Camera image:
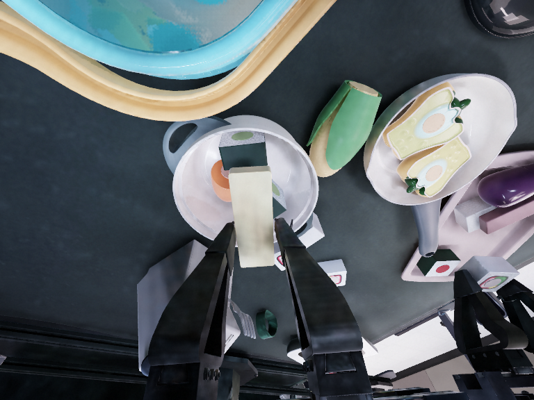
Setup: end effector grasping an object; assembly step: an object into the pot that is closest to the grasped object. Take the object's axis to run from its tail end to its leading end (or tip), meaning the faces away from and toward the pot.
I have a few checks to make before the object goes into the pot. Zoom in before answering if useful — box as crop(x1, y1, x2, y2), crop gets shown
crop(90, 60, 410, 380)
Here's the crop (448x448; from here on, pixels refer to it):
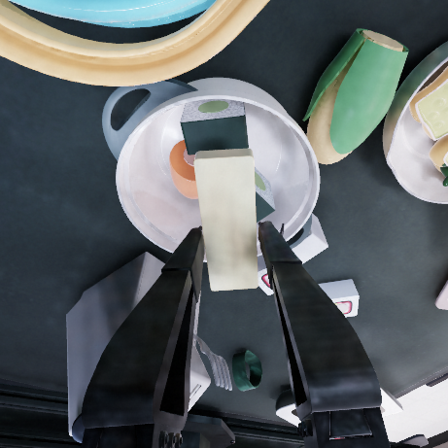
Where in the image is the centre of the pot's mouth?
(220, 195)
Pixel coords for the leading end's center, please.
(229, 220)
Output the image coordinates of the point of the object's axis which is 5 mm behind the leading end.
(229, 226)
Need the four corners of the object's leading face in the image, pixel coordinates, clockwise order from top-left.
(195, 151), (252, 147), (257, 275), (211, 278)
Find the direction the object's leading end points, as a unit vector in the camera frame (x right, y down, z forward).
[-0.05, -0.48, 0.88]
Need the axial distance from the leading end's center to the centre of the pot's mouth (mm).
28.2 mm
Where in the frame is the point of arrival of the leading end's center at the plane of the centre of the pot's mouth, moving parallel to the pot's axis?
(229, 188)
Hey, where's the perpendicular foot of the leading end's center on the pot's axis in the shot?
(220, 227)
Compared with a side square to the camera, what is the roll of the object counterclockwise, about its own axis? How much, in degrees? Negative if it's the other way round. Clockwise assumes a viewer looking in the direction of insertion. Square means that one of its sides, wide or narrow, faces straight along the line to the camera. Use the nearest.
4
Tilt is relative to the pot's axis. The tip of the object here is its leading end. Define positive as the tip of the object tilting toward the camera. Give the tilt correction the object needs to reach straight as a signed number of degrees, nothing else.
8
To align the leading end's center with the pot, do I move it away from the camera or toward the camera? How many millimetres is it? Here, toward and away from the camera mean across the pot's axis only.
away, 4.7 mm
